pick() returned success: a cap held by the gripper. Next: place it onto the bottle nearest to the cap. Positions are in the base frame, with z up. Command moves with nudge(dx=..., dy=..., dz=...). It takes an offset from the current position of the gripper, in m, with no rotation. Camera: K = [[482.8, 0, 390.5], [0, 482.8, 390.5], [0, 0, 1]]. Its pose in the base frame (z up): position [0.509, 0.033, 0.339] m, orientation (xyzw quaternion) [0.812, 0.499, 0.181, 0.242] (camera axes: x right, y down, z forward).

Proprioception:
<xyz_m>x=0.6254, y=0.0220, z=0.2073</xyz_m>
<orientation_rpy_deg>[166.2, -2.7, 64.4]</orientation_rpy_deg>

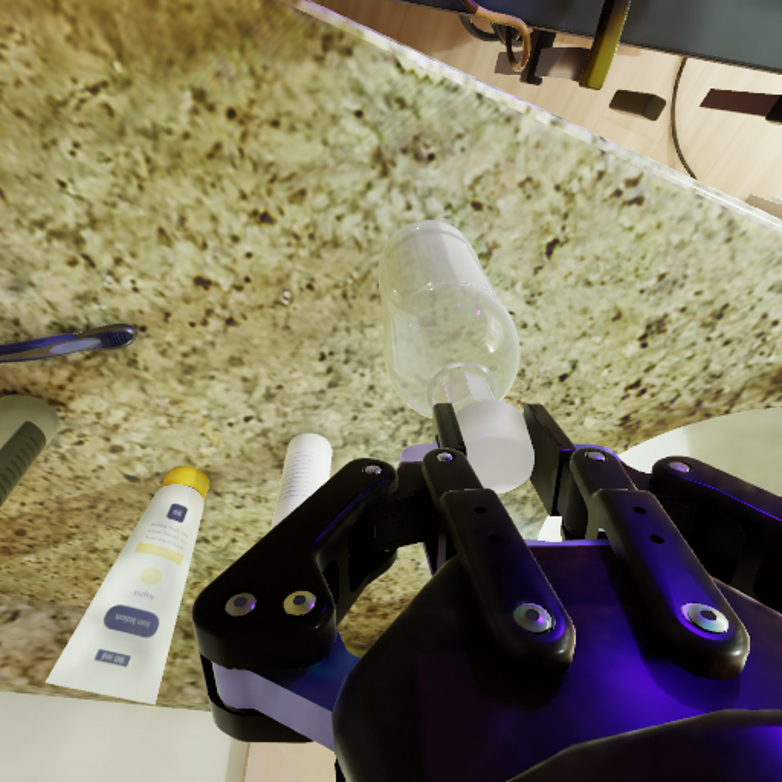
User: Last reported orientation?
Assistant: [166.2, -2.7, 64.4]
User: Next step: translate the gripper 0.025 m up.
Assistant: nudge(dx=0.0000, dy=0.0000, dz=0.0250)
